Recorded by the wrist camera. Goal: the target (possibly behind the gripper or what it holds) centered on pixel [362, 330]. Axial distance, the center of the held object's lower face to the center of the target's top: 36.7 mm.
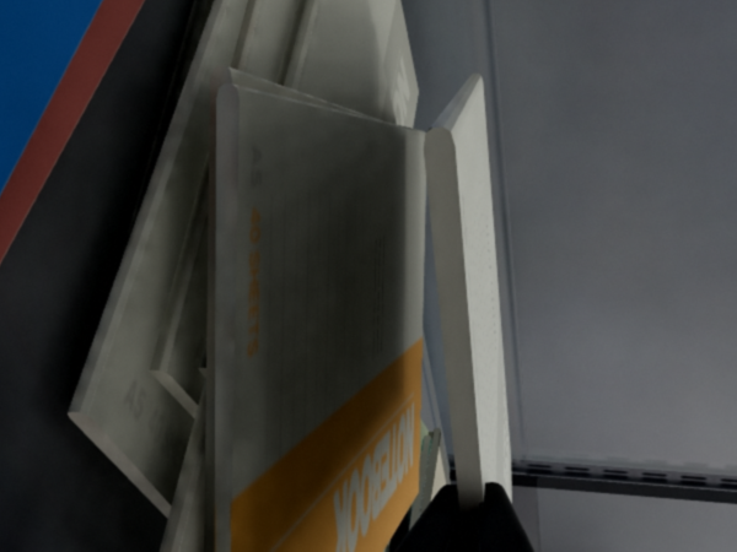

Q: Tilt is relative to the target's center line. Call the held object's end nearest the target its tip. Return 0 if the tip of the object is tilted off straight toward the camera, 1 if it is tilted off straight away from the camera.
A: 0
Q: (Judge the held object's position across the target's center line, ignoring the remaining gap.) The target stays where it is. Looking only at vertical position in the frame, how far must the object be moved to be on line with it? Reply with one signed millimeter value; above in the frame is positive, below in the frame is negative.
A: +7.6 mm
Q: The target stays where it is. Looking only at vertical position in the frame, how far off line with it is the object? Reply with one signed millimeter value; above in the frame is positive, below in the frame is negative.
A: -7.6 mm
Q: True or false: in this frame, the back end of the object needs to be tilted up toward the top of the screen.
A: False
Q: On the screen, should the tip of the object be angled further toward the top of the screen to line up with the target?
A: Yes
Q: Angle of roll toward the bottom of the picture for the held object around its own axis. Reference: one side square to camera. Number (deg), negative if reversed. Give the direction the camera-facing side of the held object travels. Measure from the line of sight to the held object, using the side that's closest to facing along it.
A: 19
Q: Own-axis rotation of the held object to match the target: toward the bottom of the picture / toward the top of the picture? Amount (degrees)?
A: Up, 8 deg
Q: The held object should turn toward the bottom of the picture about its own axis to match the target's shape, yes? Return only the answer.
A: No
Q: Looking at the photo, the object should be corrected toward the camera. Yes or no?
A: No
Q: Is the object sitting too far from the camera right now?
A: No
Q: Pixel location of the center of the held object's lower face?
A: (480, 365)
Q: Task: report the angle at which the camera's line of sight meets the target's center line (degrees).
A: 76 deg
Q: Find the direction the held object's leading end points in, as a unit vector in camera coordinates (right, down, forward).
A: [-0.99, 0.09, 0.14]
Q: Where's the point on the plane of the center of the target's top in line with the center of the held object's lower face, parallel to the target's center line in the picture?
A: (339, 357)
